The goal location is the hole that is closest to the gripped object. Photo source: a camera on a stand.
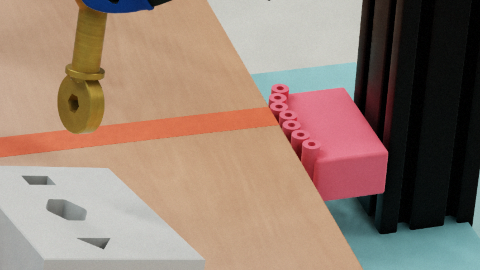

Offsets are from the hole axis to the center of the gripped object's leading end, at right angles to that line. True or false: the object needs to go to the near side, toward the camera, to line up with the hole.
True
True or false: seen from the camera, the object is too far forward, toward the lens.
False
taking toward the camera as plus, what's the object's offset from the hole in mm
-10.7 mm
